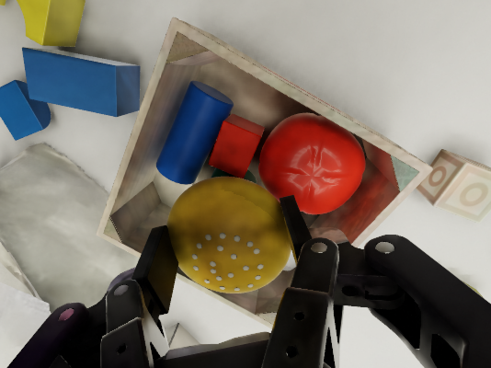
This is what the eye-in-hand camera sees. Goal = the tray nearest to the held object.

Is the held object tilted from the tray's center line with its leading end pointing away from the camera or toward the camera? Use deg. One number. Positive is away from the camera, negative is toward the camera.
0
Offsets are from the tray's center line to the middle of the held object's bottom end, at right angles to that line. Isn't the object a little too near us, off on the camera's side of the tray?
No
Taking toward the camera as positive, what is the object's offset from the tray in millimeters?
-13.7 mm
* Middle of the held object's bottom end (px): (230, 232)
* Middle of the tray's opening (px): (236, 207)
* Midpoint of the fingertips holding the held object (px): (226, 222)
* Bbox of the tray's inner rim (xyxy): [102, 27, 418, 326]
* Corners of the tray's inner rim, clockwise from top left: (177, 27), (418, 171), (275, 326), (102, 233)
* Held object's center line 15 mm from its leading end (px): (224, 247)
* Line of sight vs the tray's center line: 28°
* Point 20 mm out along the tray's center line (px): (229, 226)
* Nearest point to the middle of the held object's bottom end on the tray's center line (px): (235, 210)
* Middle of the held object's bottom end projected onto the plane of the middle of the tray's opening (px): (231, 228)
